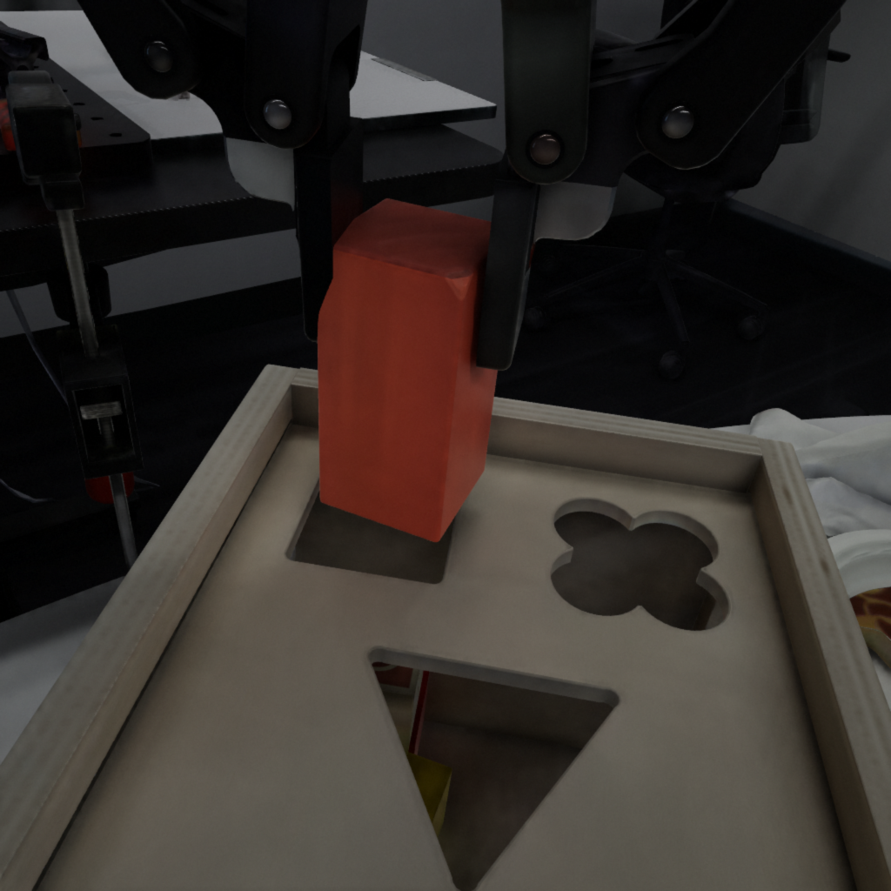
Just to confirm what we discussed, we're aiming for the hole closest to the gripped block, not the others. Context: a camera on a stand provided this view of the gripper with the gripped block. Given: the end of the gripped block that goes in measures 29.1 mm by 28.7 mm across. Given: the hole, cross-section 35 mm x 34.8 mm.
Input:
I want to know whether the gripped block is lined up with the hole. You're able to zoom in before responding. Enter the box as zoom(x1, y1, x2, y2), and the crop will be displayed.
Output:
zoom(60, 140, 610, 690)
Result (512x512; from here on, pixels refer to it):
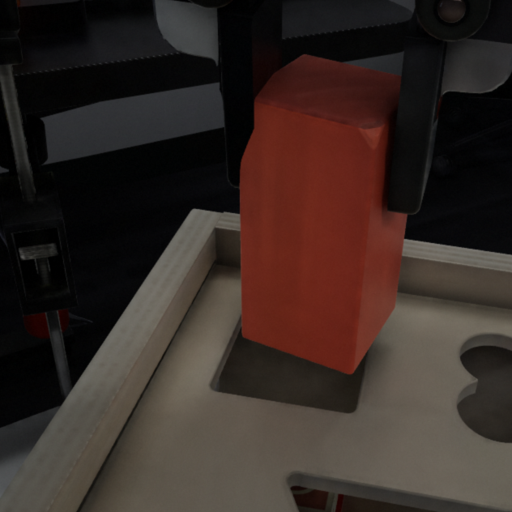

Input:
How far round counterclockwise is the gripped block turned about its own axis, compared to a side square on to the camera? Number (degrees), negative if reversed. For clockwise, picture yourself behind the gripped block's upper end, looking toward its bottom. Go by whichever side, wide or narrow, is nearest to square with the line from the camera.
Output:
-22.8

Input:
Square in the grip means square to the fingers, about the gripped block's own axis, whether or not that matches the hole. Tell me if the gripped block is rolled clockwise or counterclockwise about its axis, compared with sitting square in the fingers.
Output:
Clockwise

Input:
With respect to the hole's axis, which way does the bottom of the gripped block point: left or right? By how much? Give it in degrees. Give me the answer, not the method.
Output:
0.9 deg right

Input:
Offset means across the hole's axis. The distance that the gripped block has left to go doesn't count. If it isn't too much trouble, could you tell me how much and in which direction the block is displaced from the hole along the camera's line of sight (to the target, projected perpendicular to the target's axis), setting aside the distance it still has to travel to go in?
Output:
1.7 mm away from the camera

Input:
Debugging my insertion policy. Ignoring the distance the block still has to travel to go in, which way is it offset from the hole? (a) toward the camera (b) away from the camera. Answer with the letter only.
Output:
b

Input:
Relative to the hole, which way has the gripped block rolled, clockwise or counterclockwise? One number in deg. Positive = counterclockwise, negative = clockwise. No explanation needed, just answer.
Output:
-14.4

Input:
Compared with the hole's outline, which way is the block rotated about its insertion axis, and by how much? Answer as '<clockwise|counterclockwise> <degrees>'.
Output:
clockwise 14.4

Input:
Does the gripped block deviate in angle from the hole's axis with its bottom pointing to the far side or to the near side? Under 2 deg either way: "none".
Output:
none
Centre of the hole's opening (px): (296, 353)
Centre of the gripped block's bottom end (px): (321, 323)
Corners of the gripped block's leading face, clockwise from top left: (295, 276), (396, 307), (351, 377), (239, 339)
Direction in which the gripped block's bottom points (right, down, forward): [-0.07, 0.81, 0.58]
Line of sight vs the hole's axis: 48.9 deg
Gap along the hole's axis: 8.7 mm
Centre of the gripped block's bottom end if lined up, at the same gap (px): (298, 325)
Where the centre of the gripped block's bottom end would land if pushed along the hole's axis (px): (319, 350)
